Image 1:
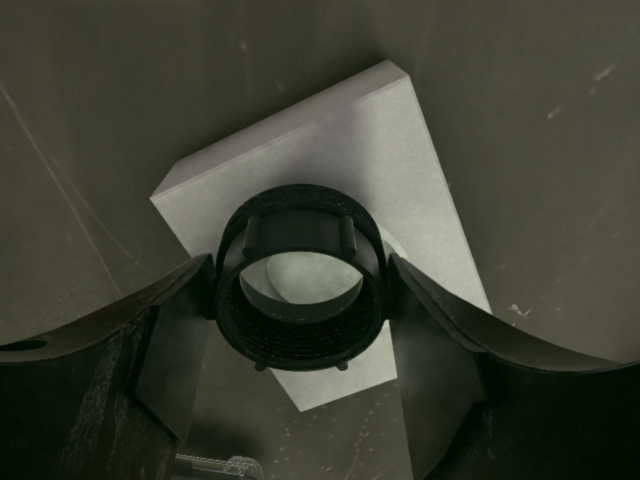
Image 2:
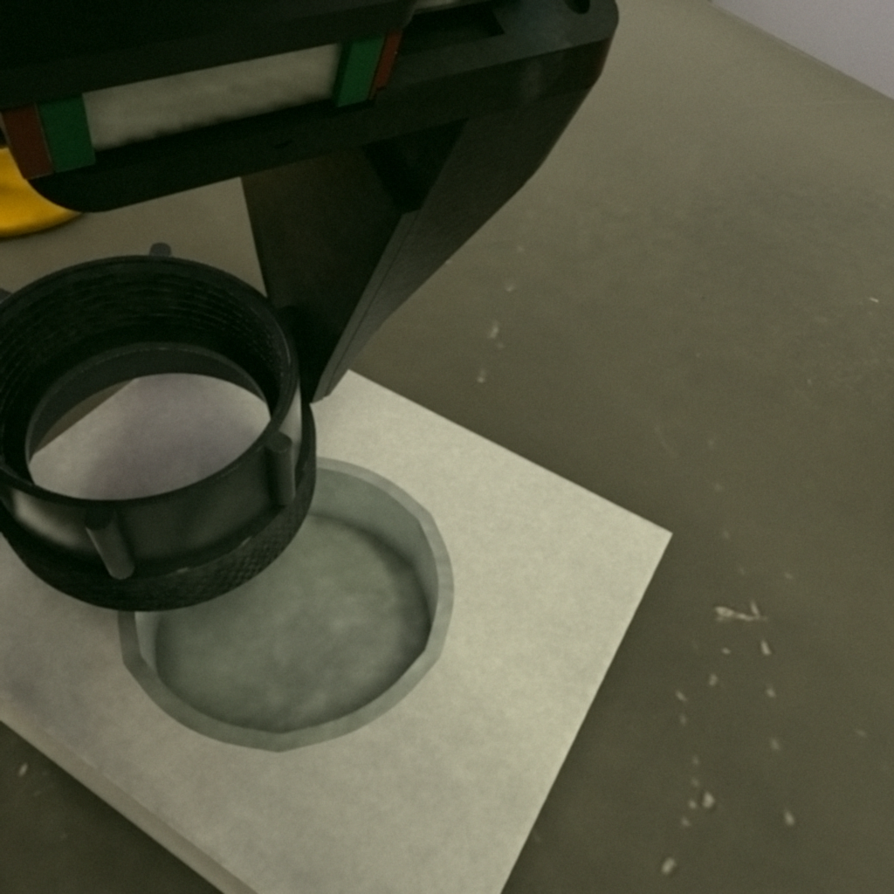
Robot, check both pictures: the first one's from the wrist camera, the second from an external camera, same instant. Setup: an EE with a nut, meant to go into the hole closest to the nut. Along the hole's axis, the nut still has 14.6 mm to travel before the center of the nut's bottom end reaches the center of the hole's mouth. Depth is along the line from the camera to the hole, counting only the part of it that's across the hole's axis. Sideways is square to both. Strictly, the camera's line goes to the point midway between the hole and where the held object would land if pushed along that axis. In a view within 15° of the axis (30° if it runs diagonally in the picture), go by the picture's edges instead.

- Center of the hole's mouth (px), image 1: [334, 286]
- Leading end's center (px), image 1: [303, 252]
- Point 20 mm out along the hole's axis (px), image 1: [337, 317]
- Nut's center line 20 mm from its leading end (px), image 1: [302, 289]
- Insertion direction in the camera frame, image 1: [-0.04, -0.48, 0.88]
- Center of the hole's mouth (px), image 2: [291, 582]
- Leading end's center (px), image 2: [168, 474]
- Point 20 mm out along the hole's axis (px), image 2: [284, 524]
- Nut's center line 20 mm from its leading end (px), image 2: [149, 412]
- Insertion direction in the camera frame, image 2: [-0.10, 0.65, 0.76]
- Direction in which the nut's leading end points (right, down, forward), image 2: [-0.14, 0.56, 0.82]
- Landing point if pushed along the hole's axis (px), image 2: [181, 518]
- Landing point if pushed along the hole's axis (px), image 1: [302, 233]
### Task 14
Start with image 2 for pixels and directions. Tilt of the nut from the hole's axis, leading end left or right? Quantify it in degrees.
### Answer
0 degrees
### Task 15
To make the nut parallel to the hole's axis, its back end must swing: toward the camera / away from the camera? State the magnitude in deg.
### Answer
6 degrees away
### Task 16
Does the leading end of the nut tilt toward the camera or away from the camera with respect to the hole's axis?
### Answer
Away
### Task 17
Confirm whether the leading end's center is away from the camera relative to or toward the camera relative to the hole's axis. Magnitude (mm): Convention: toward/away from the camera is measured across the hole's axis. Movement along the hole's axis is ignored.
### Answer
21.0 mm away
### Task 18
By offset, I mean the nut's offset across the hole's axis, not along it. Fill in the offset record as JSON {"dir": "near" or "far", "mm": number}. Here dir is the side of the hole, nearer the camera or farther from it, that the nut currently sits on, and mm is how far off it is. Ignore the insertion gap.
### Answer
{"dir": "far", "mm": 21.0}
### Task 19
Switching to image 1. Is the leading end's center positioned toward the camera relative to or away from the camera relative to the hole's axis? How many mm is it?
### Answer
25.5 mm toward
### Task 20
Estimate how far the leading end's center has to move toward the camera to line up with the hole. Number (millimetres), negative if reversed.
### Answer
-25.5
